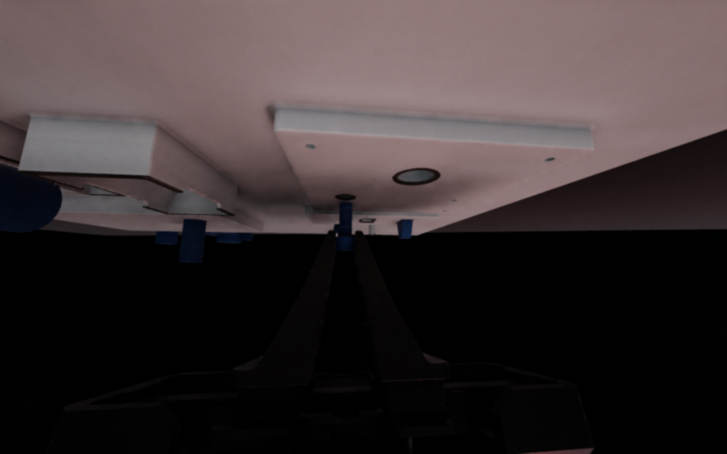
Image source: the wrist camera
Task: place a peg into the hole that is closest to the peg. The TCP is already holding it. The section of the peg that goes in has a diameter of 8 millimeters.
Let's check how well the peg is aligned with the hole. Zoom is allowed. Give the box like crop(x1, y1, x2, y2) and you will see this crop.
crop(290, 170, 390, 270)
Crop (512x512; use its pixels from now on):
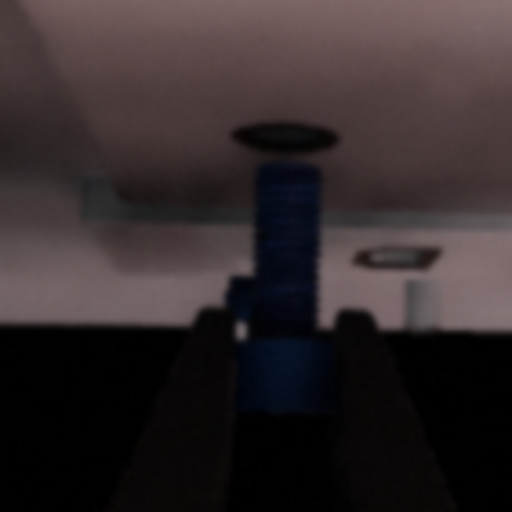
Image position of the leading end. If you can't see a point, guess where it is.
(289, 169)
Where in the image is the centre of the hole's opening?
(286, 138)
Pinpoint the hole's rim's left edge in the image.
(248, 137)
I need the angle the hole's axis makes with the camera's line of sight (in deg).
74°
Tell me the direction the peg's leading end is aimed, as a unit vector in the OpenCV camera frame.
[0.01, -0.99, 0.12]
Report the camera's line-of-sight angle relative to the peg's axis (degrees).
77°
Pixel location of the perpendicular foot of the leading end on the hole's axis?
(285, 176)
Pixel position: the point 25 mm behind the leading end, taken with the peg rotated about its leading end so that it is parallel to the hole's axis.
(285, 384)
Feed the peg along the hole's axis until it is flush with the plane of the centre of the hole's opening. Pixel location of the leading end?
(289, 131)
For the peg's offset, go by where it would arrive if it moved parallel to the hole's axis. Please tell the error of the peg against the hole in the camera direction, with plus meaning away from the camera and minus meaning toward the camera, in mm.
-3.1 mm
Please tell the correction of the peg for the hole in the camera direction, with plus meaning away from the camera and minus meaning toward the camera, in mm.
+3.1 mm
